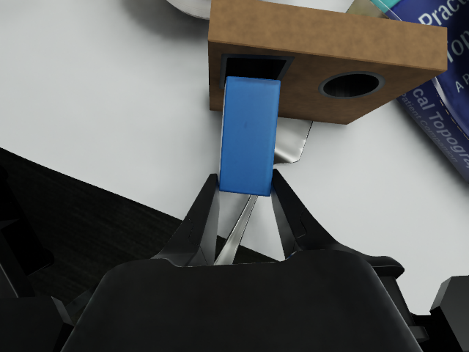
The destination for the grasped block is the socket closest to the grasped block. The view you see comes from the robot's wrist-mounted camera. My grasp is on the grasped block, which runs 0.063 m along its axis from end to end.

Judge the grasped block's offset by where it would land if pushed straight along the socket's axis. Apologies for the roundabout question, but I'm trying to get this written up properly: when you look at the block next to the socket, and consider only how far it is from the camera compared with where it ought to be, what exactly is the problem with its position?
It's too far from the camera

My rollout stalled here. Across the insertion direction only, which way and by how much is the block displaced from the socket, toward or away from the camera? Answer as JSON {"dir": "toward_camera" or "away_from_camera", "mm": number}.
{"dir": "away_from_camera", "mm": 2.9}

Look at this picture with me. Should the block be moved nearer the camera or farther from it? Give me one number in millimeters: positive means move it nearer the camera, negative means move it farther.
+2.9 mm

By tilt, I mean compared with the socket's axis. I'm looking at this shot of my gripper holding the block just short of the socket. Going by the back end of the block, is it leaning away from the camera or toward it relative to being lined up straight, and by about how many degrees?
Away from the camera, 11°
